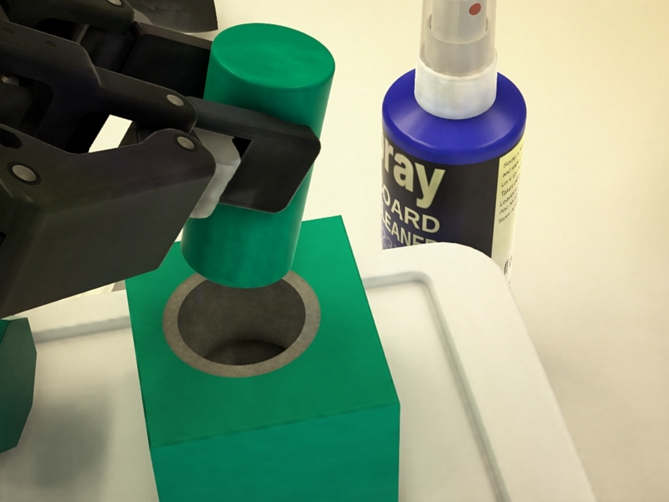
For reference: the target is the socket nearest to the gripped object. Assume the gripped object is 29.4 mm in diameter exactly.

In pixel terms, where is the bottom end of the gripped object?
(236,253)
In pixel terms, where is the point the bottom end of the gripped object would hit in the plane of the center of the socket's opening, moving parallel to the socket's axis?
(242,314)
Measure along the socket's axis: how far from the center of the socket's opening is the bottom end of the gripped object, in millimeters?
24 mm
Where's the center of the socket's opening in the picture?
(241,316)
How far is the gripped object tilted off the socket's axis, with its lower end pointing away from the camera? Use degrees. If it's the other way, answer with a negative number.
-6
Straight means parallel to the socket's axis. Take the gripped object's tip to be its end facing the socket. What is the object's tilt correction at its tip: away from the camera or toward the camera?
The tip needs 6° away from the camera.
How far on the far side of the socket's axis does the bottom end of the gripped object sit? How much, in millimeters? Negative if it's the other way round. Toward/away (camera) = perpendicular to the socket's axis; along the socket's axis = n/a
1
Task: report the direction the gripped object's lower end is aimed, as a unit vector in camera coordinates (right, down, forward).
[-0.19, 0.78, 0.60]
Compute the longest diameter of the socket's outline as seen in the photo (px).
128 px
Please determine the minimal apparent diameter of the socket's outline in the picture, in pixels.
94 px
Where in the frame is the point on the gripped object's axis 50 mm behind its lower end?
(267,89)
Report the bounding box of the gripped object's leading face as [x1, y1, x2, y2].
[180, 218, 292, 289]
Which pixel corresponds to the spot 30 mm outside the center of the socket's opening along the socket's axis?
(233,237)
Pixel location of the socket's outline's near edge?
(246,365)
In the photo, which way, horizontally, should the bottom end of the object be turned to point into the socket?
Right
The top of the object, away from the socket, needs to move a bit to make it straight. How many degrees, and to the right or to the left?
13° to the left
